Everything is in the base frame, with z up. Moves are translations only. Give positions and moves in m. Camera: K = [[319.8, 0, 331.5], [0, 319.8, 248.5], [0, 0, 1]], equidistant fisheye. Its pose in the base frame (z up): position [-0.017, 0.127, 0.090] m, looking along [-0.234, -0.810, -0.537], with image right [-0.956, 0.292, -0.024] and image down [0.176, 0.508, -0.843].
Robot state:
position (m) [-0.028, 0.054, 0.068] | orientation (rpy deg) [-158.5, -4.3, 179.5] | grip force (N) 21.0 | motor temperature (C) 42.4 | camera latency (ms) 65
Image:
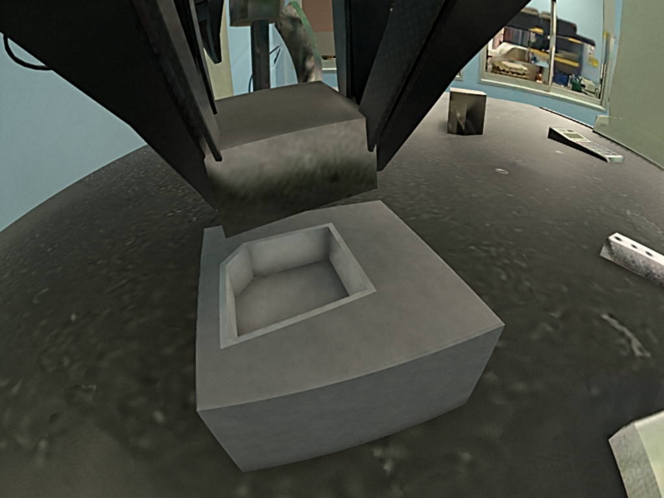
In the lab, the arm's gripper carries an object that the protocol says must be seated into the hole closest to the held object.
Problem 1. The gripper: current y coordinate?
0.054 m
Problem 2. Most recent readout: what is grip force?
21.0 N
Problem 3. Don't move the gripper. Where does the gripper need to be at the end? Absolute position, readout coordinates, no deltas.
[-0.028, 0.054, 0.068]
